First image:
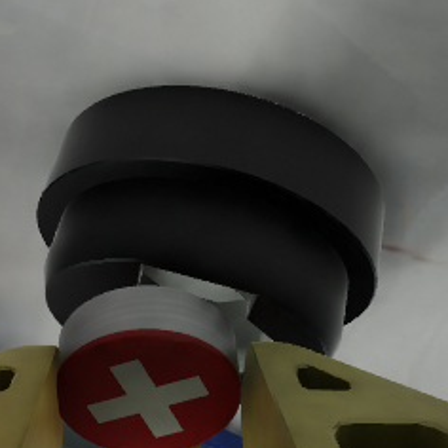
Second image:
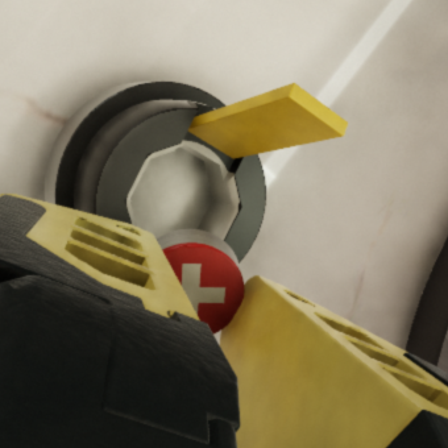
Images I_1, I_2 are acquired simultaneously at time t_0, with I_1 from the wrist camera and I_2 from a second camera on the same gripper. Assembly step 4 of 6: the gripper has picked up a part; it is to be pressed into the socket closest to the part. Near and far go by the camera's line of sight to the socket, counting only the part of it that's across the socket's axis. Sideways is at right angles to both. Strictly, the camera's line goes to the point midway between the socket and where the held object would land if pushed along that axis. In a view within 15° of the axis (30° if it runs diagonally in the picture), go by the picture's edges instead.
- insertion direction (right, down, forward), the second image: [-0.42, -0.24, 0.88]
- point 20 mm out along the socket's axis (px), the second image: (223, 230)
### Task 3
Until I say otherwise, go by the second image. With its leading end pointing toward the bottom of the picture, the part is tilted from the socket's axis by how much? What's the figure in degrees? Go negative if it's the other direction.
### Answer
-20
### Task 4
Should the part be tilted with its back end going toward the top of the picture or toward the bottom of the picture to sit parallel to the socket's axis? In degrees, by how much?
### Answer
20° up
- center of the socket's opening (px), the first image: (182, 330)
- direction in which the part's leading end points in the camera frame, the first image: [0.00, -0.57, 0.82]
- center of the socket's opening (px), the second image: (182, 211)
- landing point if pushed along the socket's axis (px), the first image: (162, 287)
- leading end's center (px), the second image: (188, 275)
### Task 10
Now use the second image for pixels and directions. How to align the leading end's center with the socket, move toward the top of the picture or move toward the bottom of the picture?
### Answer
up
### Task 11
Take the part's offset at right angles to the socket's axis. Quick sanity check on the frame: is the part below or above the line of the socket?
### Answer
Below
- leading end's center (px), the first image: (147, 346)
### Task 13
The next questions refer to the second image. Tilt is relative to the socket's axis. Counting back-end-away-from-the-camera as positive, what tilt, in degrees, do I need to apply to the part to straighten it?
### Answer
12 degrees
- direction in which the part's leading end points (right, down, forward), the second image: [-0.06, -0.44, 0.90]
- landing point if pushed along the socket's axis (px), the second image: (173, 265)
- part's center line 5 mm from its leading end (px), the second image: (189, 287)
